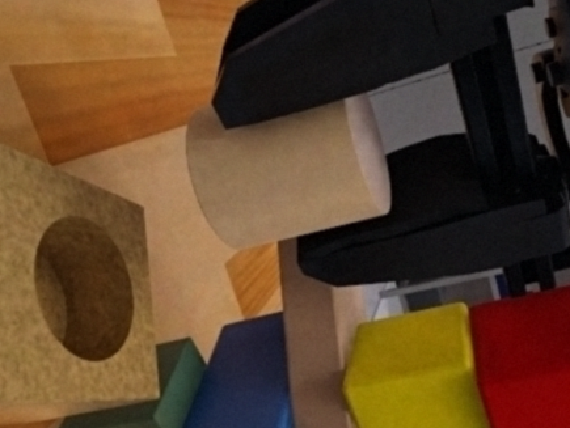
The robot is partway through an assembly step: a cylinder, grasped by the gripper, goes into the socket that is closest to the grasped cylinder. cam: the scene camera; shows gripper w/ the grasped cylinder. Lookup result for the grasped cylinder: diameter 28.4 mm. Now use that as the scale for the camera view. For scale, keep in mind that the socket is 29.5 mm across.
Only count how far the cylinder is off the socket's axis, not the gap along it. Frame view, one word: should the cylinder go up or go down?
down
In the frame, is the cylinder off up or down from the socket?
up
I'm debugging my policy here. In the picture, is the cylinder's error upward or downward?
Upward
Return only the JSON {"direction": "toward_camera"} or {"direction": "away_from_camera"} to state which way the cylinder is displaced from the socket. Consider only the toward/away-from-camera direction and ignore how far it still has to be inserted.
{"direction": "away_from_camera"}
